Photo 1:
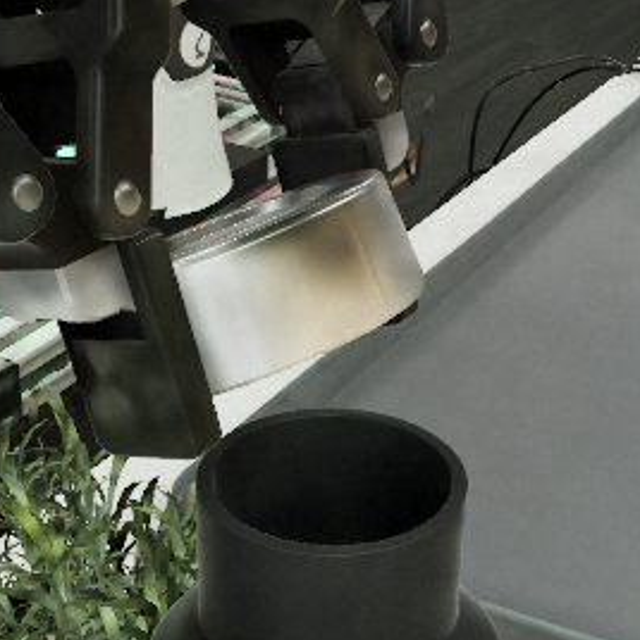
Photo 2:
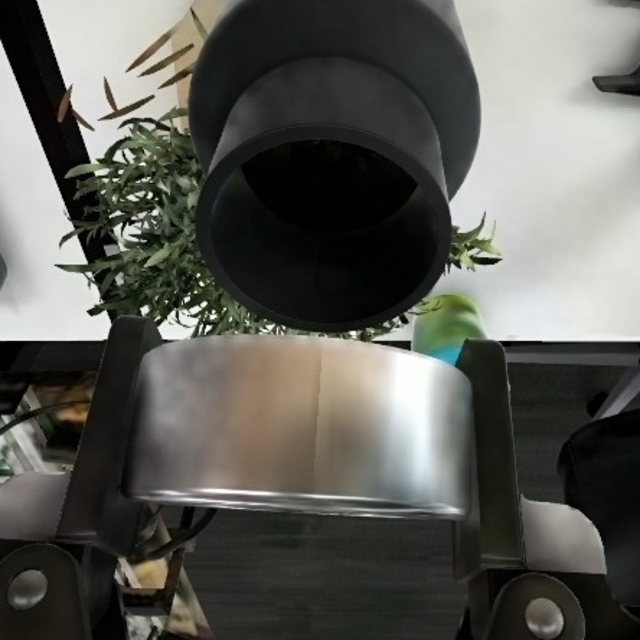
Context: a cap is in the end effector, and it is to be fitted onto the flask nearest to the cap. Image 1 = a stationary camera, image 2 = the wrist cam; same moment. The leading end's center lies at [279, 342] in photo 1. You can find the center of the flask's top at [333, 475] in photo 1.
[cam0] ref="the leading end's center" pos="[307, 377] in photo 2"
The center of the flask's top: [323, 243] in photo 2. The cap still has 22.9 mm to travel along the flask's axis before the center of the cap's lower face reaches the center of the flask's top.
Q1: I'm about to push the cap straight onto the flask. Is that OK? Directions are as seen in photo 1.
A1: Not yet. Tilt the cap's back end 24° right and 17° closer to the camera, pivoting on its leading end. Shift the cap 10.2 mm right and 8.2 mm closer to the camera. Then push it straight on.
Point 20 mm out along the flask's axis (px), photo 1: [336, 380]
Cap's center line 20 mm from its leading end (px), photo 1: [234, 239]
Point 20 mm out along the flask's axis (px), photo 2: [316, 314]
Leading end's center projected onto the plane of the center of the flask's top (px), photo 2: [316, 293]
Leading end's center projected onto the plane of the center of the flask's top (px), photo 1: [278, 450]
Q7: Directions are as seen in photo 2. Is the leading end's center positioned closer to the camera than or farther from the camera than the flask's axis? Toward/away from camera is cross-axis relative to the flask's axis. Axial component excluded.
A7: Farther
